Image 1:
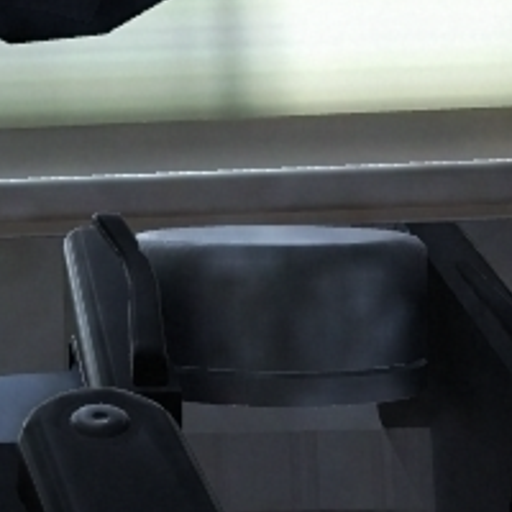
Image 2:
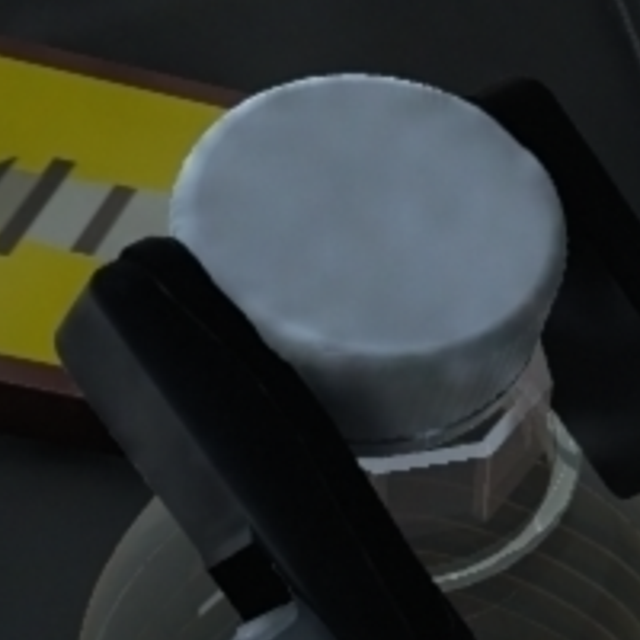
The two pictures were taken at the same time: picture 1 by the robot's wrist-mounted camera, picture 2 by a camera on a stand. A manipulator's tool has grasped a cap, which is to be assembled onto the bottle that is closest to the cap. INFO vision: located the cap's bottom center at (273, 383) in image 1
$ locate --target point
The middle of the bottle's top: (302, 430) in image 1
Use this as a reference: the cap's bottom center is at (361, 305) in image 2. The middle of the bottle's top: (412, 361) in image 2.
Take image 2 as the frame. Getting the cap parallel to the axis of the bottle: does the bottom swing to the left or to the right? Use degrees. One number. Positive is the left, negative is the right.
-7
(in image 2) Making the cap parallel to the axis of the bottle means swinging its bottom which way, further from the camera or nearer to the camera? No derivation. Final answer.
nearer
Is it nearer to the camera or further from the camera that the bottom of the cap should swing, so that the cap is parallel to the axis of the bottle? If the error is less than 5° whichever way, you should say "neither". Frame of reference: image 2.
nearer
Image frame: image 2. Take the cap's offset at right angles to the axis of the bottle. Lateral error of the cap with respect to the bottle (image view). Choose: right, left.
Left
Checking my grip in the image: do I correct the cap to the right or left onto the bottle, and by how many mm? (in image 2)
Right, 4.0 mm
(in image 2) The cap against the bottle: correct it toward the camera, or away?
toward the camera
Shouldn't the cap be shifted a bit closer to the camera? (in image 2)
Yes
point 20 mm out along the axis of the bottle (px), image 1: (292, 214)
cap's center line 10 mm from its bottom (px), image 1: (273, 277)
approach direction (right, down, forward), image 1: [0.02, 0.99, -0.15]
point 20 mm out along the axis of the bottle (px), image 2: (416, 199)
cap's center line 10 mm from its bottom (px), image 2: (376, 239)
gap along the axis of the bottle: 4.5 mm
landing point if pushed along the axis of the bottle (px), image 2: (362, 339)
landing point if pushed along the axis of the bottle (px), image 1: (275, 431)
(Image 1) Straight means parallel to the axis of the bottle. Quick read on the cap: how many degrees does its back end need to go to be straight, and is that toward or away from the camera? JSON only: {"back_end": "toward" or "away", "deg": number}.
{"back_end": "away", "deg": 10}
